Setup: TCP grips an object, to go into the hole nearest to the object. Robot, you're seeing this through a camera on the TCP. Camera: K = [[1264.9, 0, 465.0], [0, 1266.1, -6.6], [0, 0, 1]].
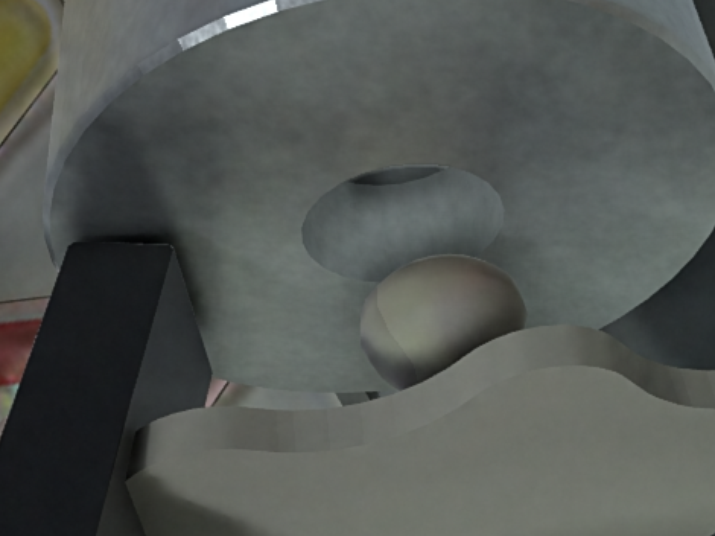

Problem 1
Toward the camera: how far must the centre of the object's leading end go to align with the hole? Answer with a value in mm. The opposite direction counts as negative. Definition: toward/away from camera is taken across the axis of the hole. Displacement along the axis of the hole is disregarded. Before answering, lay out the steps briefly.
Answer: Leading end at (436, 284), hole at (403, 226)
Gap along the axis ≈ 1.8 mm
Pushed straight in, it lands at (433, 264)
Its miss has a component of 41.8 px away from the camera
Scale that way ≈ 7.31 px/mm
Offset = 41.8 / 7.31 = 5.7 mm
Answer: +5.7

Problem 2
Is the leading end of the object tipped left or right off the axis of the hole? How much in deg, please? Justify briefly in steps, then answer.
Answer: Leading end at (436, 284)
10 mm back along its center line: (456, 399)
If it were straight, that would be at (454, 406)
The difference has a component of 3.2 px right
At about 14.11 px/mm, that's 3.2 / 14.11 = 0.2 mm
Its tail end leans asin(0.2 / 10) = 1° that way, so its leading end points left
Answer: Left, 1°

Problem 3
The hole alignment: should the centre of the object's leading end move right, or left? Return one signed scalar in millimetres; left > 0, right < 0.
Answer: +1.8

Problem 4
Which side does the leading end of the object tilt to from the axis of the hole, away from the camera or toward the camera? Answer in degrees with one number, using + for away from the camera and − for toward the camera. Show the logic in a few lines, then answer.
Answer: Leading end at (436, 284)
10 mm back along its center line: (456, 399)
If it were straight, that would be at (454, 406)
The difference has a component of 5.3 px toward the camera
At about 6.54 px/mm, that's 5.3 / 6.54 = 0.8 mm
Its tail end leans asin(0.8 / 10) = 5° that way, so its leading end points away from the camera
Answer: +5

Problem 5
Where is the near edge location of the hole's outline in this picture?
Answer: (394, 165)

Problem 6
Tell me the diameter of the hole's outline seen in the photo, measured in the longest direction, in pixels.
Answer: 205 px

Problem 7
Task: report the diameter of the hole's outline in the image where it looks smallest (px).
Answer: 116 px

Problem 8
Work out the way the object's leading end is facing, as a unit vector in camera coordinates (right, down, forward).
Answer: [-0.16, -0.65, 0.75]

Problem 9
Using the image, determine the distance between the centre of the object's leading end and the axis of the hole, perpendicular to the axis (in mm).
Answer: 6.0 mm
